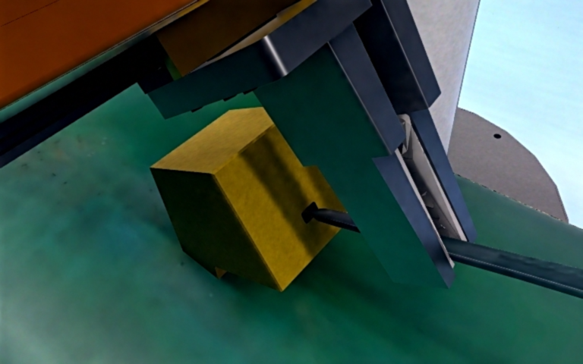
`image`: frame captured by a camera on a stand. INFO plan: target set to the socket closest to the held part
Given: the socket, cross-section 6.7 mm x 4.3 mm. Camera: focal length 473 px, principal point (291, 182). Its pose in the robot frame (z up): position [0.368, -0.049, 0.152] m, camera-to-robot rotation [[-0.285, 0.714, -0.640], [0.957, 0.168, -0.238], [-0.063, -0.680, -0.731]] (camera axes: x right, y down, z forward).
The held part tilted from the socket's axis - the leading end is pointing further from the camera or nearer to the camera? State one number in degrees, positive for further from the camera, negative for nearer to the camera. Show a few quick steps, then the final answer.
If it were straight, the held part would be seen about 43° from end-on
It's seen about 54° from end-on
Its back end leans 54 - 43 = 11° further from the camera, so its leading end points nearer to the camera
=> -11
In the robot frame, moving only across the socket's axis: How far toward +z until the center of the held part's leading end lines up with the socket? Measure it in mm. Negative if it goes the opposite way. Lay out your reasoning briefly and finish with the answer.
Move toward the bottom of the picture ≈ 0.1 mm, along [0.79, 0.02, -0.62]
Move further from the camera ≈ 0.1 mm, along [-0.51, 0.59, -0.63]
z: 0.1 × -0.62 + 0.1 × -0.63 = -0.1 mm
=> -0.1
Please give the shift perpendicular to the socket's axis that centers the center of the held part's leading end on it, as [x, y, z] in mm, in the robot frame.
[0.0, 0.1, -0.1]
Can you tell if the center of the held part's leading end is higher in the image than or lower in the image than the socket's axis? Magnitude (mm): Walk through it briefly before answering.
Leading end at (310, 212), socket at (310, 212)
Gap along the axis ≈ 0.4 mm
Pushed straight in, it lands at (310, 212)
Its miss has a component of 0.4 px toward the top of the picture
Scale that way ≈ 3.27 px/mm
Offset = 0.4 / 3.27 = 0.1 mm
=> 0.1 mm higher
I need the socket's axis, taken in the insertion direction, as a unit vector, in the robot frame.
[-0.35, -0.81, -0.47]
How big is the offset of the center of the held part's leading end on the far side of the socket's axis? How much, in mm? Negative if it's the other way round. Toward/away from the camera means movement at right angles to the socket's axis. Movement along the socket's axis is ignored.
-0.1
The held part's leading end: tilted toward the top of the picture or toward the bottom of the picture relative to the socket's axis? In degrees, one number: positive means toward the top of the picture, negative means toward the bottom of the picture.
4
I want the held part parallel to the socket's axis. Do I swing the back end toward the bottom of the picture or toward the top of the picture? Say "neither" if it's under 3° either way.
up
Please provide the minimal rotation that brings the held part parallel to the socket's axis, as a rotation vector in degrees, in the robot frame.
[11, -2, -4]
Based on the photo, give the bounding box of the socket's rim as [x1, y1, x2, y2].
[300, 200, 319, 224]
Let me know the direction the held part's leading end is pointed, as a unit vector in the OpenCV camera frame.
[-0.76, -0.17, 0.63]
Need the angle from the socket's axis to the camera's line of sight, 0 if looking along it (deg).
43
